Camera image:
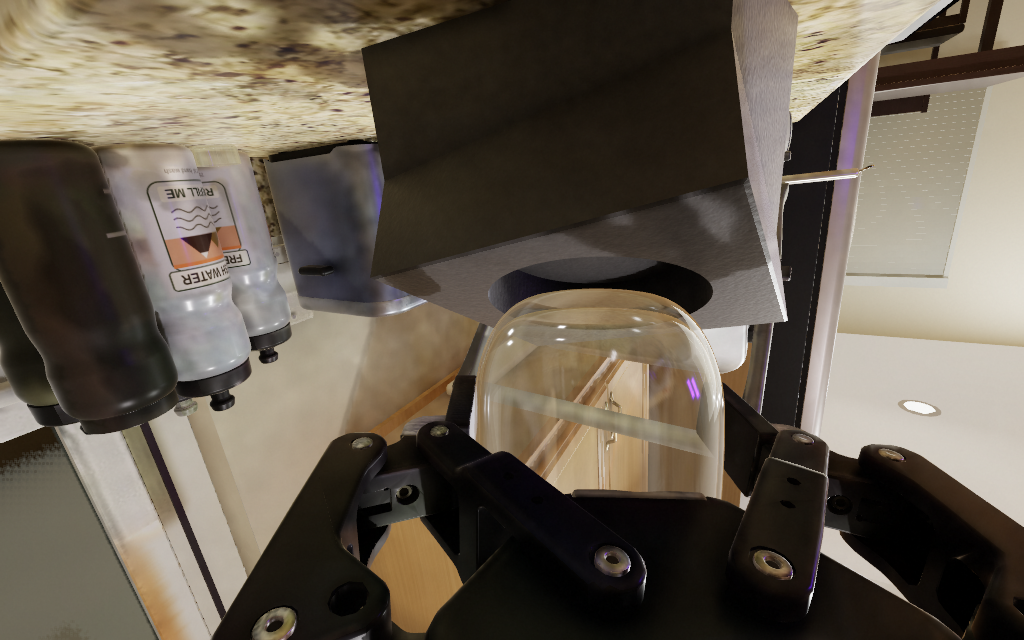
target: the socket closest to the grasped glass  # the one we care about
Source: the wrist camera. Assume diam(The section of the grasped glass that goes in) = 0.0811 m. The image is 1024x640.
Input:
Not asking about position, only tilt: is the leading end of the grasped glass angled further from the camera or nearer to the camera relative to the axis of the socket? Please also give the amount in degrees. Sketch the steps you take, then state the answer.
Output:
If it were straight, the grasped glass would be seen about 71° from end-on
It's seen about 80° from end-on
Its tail end leans 80 - 71 = 9° further from the camera, so its leading end points nearer to the camera
Answer: 9° nearer
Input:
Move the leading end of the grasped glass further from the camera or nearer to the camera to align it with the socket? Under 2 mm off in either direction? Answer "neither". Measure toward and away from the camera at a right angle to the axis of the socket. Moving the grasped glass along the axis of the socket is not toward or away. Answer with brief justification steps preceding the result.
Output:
Leading end at [593, 300], socket at [595, 301]
Gap along the axis ≈ 4.2 mm
Pushed straight in, it lands at [593, 289]
Its miss has a component of 11.7 px nearer to the camera
Scale that way ≈ 0.88 px/mm
Offset = 11.7 / 0.88 = 13.3 mm
Answer: Further
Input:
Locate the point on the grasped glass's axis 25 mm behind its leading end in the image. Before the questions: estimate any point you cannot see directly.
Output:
[593, 369]
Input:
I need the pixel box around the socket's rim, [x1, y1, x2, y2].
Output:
[488, 256, 712, 329]
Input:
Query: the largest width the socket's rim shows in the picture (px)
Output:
224
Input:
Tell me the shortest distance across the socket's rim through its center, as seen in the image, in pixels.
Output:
73
